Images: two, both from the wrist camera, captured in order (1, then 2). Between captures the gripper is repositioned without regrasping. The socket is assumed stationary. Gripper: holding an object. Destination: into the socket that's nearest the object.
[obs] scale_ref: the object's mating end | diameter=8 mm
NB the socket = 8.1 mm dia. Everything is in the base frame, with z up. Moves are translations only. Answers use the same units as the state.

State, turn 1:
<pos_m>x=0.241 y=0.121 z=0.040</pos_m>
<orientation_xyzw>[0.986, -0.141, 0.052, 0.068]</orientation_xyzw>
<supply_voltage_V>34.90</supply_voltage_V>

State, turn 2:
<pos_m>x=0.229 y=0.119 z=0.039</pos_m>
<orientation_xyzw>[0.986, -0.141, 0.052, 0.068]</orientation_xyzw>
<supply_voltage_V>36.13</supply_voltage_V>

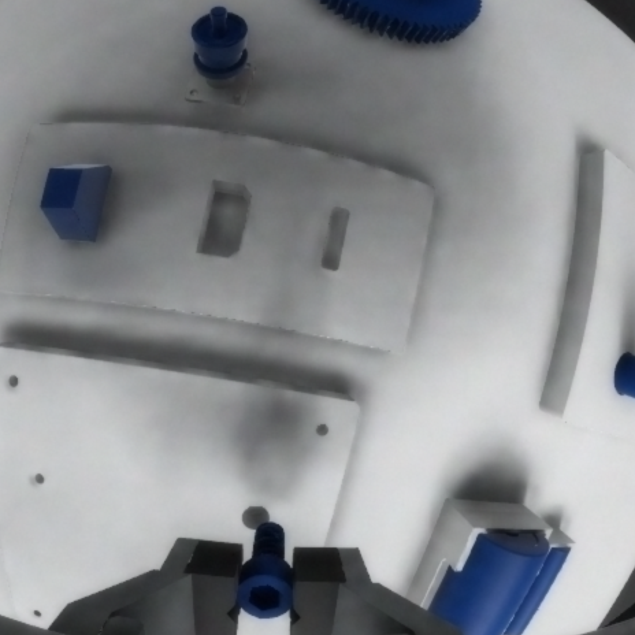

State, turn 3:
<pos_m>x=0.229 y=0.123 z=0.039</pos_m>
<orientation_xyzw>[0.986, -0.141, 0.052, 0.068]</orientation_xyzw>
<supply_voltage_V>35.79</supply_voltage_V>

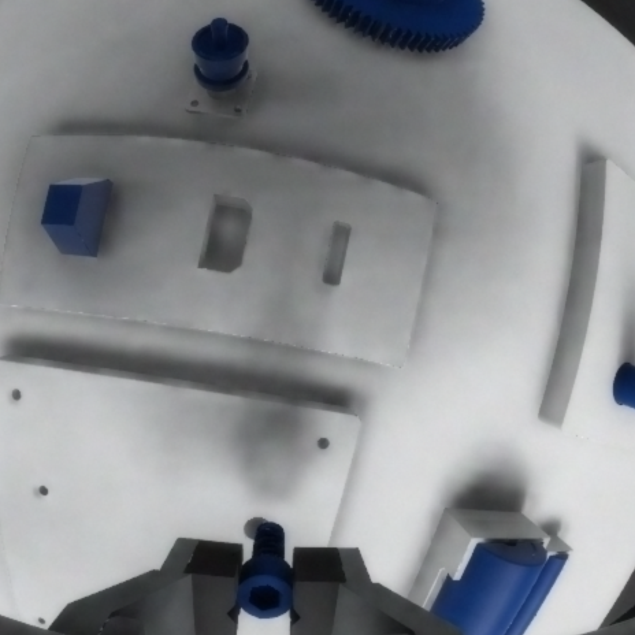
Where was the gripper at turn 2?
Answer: x=0.229 y=0.119 z=0.039
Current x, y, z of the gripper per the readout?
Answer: x=0.229 y=0.123 z=0.039
